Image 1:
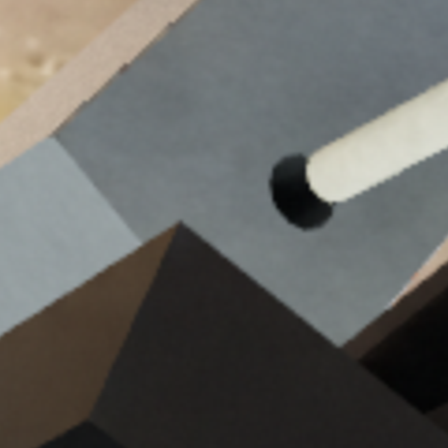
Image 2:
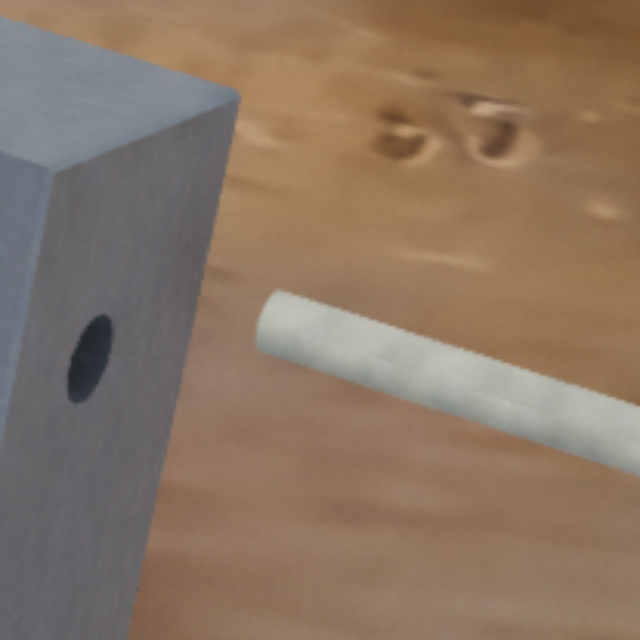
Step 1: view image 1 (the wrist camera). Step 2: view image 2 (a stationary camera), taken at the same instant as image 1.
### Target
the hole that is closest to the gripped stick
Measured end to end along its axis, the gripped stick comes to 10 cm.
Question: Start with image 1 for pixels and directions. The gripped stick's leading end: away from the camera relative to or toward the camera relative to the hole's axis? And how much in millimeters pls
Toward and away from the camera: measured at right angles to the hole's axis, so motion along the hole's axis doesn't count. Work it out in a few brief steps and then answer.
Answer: Image 1: leading end at (329, 176), hole at (302, 192)
Image 2: leading end at (269, 320), hole at (90, 359)
Let g be the gap along the axis, d the offset away from image 1's camera, and s the offset downward in image 1
s ≈ -0.1 mm
In image 1 it looks 2.7 mm out along the axis: 0.64 g + 0.77 d = 2.7
In image 2 it looks 11.7 mm out along the axis: 0.93 g + 0.04 d - 0.37 s = 11.7
Solving: g = 12.8 mm, d = -7.2 mm
Final answer: Toward, 7.2 mm
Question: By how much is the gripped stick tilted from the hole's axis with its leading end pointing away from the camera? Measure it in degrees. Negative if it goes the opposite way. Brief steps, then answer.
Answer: If it were straight, the gripped stick would be seen about 40° from end-on
It's seen about 40° from end-on
Its tail end leans 40 - 40 = 0°
Final answer: 0
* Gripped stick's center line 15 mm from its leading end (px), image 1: (432, 120)
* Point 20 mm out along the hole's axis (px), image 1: (432, 122)
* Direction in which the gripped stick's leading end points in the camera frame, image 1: [-0.56, 0.38, 0.74]
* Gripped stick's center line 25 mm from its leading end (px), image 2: (579, 421)
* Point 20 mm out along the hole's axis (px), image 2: (327, 440)
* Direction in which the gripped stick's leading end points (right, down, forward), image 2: [-0.86, -0.32, 0.39]
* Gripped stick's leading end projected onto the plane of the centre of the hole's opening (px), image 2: (118, 270)
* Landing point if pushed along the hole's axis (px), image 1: (248, 219)
